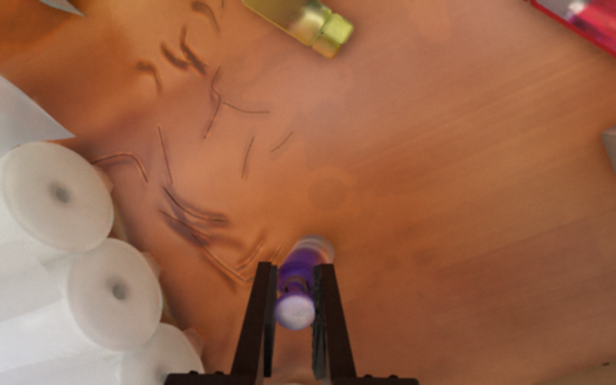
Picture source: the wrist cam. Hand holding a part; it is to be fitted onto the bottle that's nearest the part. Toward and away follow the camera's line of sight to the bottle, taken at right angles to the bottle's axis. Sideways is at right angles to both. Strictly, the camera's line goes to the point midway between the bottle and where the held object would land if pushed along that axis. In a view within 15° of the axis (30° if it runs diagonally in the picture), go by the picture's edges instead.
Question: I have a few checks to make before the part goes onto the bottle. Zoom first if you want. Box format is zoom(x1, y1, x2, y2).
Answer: zoom(270, 240, 370, 340)
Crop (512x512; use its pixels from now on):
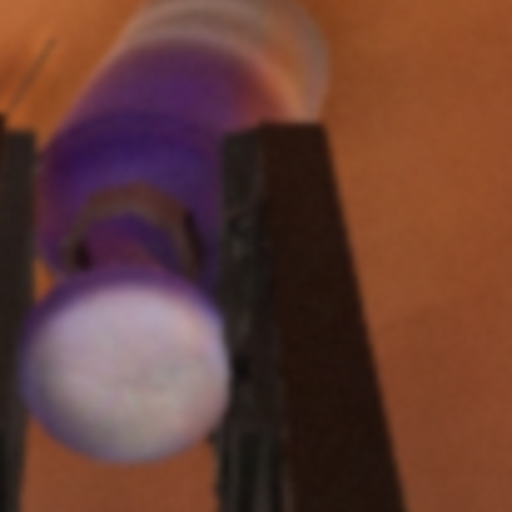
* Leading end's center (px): (126, 342)
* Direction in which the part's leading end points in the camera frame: [-0.02, -0.25, 0.97]
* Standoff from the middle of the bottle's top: 18.6 mm
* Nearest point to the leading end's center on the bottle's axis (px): (80, 365)
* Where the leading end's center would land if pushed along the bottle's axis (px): (170, 240)
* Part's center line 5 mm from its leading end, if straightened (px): (113, 373)

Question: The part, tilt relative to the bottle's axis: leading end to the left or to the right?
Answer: Left

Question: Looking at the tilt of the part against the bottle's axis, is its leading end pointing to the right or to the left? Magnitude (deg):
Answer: Left, 11°

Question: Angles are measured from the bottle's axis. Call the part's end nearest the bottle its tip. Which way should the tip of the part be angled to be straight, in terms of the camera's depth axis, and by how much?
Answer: Toward the camera, 6°

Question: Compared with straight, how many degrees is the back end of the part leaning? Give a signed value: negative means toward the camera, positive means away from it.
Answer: -6°

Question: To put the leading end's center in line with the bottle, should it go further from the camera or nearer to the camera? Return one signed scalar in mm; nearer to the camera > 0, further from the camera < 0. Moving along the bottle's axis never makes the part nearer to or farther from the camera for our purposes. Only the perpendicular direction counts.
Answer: -4.1
